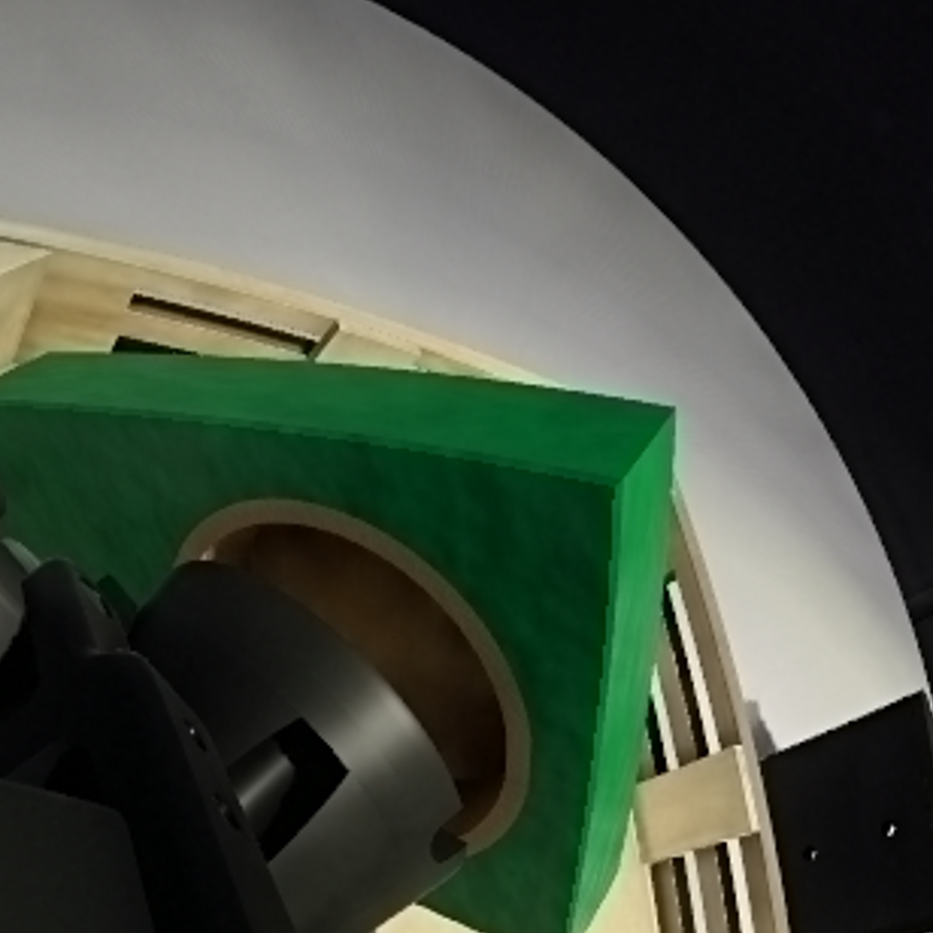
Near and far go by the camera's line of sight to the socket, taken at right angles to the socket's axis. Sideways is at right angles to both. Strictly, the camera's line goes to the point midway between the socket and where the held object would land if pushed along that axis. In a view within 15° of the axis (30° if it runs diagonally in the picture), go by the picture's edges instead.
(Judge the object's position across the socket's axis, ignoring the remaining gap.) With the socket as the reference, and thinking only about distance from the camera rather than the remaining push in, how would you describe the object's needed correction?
Further from the camera
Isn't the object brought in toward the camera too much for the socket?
Yes
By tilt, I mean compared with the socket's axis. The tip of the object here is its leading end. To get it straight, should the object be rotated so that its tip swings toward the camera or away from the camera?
Away from the camera
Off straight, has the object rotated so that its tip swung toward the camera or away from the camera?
Toward the camera
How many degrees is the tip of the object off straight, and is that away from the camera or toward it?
14°, toward the camera
